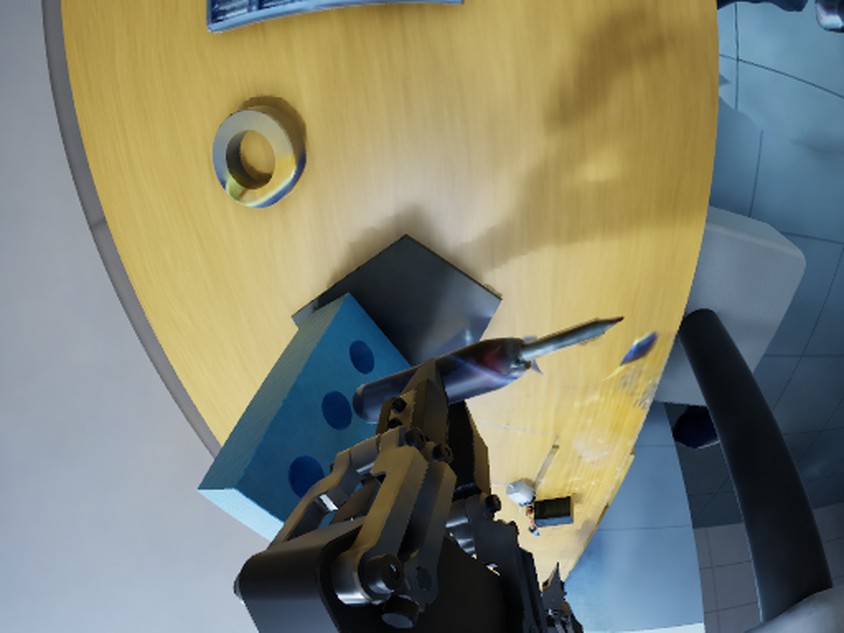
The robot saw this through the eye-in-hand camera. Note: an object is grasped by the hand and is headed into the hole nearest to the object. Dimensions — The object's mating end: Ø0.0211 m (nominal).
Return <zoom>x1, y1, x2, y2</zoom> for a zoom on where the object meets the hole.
<zoom>270, 300, 520, 550</zoom>
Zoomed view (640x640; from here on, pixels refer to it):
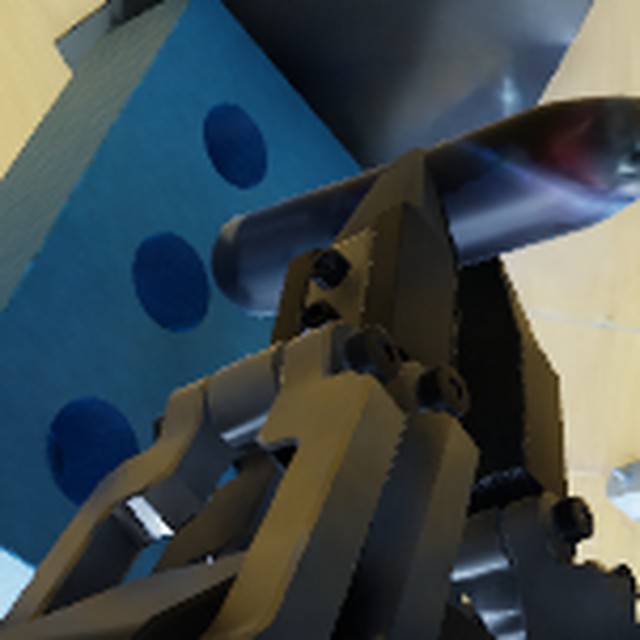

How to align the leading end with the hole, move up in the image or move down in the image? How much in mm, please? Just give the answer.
1.7 mm up

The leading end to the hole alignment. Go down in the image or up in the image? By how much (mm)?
1.7 mm up

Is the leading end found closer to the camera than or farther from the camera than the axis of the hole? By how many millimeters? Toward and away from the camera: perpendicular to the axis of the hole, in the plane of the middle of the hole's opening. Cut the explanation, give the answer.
0.1 mm closer

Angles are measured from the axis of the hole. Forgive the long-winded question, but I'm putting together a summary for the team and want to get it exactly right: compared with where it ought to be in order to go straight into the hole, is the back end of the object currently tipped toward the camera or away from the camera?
Toward

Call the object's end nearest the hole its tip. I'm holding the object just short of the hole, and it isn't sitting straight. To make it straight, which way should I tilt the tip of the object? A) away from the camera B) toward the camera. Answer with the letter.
B

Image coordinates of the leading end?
[240, 270]

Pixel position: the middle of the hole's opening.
[172, 281]

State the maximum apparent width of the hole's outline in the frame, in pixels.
103

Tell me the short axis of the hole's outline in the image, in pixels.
73

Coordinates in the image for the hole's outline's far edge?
[206, 271]

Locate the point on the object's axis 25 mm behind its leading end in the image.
[329, 243]

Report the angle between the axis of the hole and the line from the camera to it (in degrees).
45

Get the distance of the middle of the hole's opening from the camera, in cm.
21.6 cm

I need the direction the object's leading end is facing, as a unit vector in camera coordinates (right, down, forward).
[-0.76, 0.35, 0.55]

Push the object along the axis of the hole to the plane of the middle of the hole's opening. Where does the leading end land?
[174, 289]
